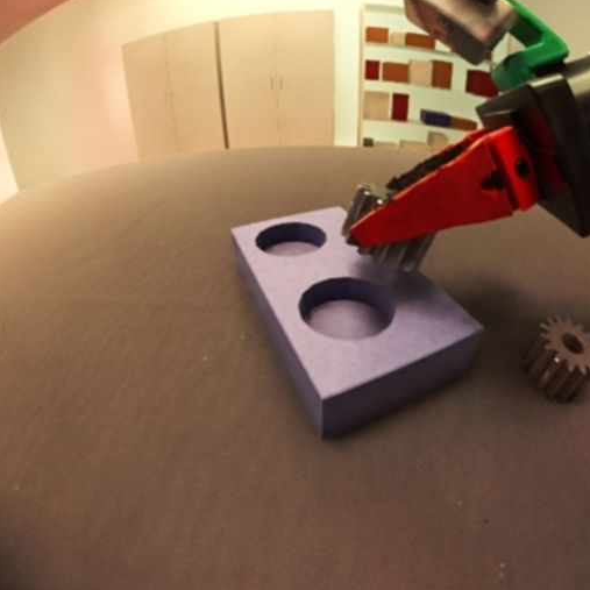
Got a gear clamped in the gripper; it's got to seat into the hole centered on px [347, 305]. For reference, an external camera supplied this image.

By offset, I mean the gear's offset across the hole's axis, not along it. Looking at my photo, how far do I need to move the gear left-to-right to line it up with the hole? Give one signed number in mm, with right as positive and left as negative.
-13.0 mm
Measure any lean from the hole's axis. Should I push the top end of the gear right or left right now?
Left
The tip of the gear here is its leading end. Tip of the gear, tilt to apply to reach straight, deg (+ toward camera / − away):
-7°
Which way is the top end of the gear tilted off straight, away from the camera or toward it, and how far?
Away from the camera, 7 degrees
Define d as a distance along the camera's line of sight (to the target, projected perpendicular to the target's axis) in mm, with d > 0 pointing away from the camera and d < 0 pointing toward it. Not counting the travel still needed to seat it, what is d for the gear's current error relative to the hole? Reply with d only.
27.4
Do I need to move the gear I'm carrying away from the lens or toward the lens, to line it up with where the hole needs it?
I need to move it toward the lens.
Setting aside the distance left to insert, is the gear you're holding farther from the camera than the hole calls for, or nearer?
Farther
